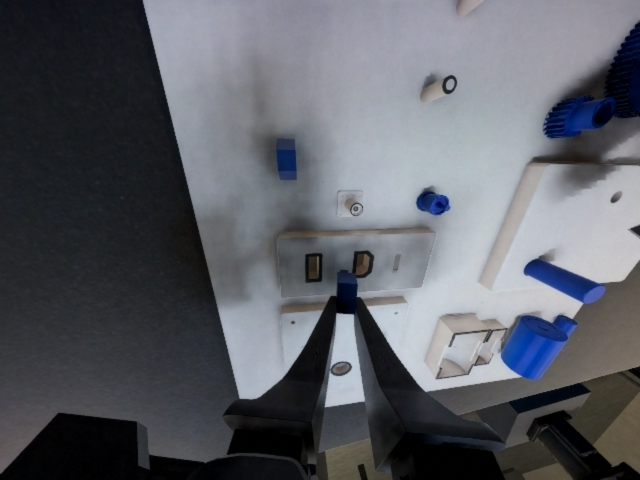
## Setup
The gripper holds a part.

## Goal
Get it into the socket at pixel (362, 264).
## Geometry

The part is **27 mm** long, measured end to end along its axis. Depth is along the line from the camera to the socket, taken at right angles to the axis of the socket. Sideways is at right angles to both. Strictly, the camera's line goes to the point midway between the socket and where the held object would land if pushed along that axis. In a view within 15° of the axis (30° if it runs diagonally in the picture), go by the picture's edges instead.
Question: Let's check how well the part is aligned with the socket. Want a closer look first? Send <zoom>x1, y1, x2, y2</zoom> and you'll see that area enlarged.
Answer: <zoom>300, 230, 400, 330</zoom>
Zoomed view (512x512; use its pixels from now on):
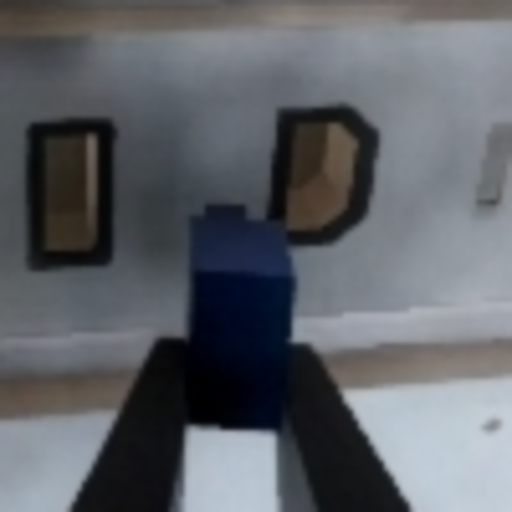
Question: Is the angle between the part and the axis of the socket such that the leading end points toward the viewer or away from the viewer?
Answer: Away
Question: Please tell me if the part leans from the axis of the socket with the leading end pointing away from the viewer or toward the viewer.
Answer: Away
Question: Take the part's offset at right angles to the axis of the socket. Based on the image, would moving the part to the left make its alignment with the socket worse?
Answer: Yes
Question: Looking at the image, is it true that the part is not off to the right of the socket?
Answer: Yes
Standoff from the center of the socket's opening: 3.0 mm
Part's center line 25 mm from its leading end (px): [237, 346]
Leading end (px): [228, 257]
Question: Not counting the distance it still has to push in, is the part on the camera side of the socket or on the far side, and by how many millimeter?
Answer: On the far side, 2.5 mm.
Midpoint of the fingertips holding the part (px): [220, 365]
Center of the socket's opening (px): [322, 178]
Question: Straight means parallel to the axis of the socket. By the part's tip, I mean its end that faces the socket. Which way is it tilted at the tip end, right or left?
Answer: right
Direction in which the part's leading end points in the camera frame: [0.08, -0.23, 0.97]
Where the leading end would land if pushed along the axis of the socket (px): [223, 245]
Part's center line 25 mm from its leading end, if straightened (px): [280, 376]
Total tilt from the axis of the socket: 16 degrees
